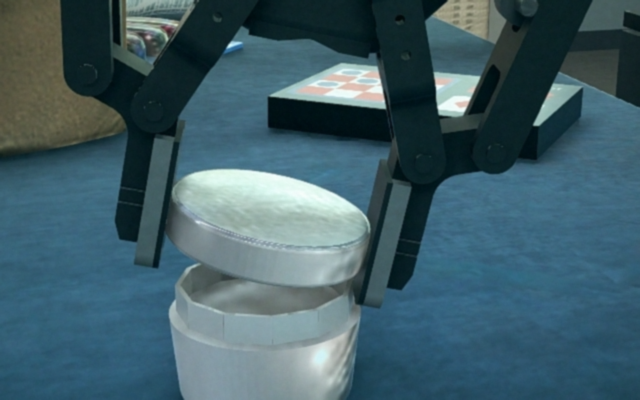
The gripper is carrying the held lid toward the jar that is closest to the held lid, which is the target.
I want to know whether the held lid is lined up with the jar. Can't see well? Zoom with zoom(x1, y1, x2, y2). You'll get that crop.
zoom(80, 30, 450, 400)
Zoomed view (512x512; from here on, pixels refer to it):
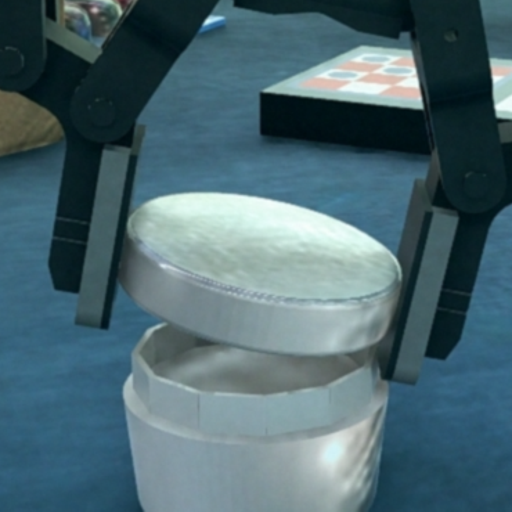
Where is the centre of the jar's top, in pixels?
[256, 347]
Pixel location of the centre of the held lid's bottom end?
[254, 296]
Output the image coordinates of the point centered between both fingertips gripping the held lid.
[249, 325]
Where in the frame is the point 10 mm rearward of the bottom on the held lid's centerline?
[264, 250]
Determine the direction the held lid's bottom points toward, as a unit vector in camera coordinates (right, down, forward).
[-0.21, 0.92, 0.33]
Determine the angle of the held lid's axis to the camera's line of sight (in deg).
67.9
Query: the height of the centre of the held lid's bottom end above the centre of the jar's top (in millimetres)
11
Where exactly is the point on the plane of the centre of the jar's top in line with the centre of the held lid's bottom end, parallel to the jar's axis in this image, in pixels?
[255, 348]
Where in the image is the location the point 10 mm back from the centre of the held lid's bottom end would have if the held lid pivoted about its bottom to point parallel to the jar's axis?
[254, 249]
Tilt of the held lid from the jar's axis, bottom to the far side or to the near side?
far side
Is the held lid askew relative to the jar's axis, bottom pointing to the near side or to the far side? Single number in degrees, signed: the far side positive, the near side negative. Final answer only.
2.1
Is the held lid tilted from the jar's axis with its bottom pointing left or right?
left
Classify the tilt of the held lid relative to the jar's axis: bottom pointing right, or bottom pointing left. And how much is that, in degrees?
11.7° left
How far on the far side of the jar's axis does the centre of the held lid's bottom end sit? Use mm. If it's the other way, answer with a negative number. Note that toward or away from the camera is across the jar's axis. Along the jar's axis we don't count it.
0
